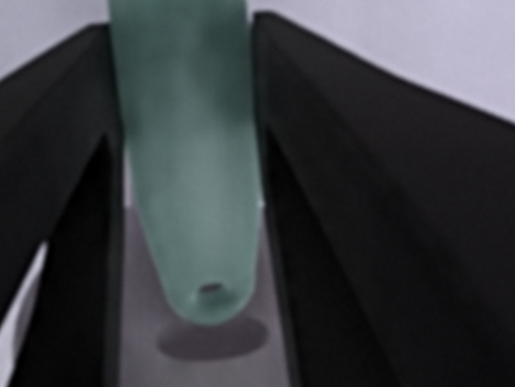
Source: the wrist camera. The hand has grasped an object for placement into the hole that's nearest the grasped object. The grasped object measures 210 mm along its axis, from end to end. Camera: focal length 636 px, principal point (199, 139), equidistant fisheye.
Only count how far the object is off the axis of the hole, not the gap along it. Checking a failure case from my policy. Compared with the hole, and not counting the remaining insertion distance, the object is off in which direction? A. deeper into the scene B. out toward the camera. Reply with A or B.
A
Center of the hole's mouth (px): (213, 337)
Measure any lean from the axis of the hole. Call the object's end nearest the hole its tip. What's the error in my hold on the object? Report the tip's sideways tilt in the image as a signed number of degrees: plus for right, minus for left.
12°
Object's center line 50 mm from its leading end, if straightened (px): (262, 81)
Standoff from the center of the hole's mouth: 2 mm
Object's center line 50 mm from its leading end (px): (182, 48)
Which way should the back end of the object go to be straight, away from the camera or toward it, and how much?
Toward the camera, 7 degrees.
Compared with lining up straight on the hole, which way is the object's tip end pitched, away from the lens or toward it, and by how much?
Toward the lens, 7°
